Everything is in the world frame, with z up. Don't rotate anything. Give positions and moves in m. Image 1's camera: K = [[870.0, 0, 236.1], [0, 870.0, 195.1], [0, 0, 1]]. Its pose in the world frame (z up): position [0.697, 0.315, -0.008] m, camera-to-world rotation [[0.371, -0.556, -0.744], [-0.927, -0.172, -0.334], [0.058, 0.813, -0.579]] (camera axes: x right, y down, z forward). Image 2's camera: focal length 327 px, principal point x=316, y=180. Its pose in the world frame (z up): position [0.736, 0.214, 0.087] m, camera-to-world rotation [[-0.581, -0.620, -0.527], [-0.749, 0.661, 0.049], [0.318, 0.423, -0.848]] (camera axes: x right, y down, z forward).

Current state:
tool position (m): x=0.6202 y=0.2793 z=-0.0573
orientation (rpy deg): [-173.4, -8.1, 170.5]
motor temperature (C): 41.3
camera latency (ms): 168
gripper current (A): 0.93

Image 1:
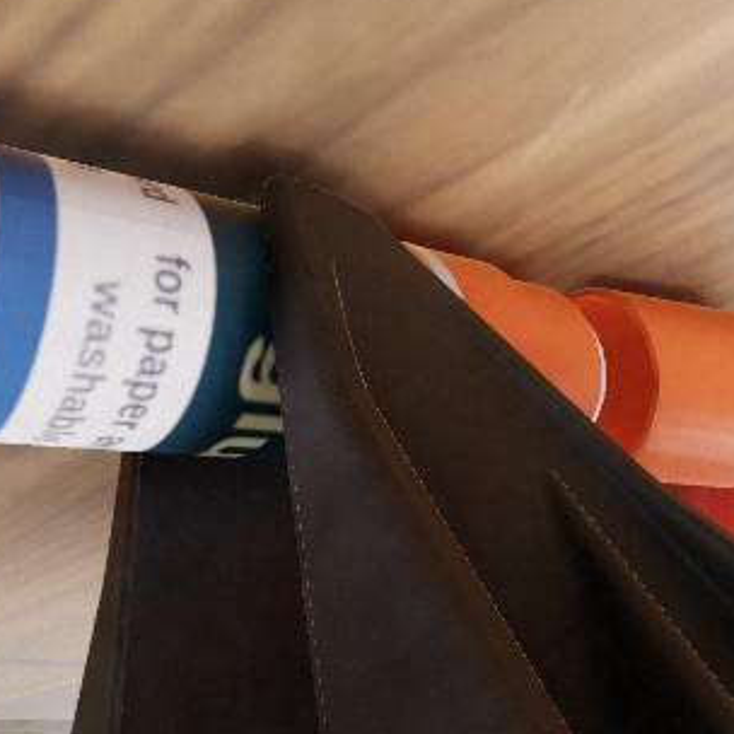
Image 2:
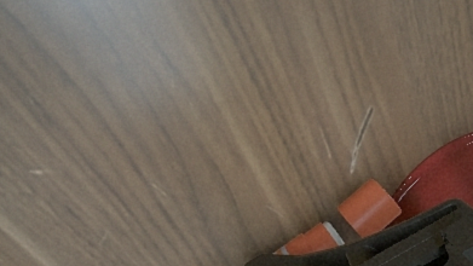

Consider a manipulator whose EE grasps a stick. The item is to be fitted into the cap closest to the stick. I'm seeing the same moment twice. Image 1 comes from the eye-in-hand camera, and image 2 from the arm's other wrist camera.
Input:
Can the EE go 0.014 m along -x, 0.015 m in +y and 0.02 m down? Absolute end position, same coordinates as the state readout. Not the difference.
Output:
x=0.6062 y=0.2943 z=-0.0773

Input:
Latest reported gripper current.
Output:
0.93 A
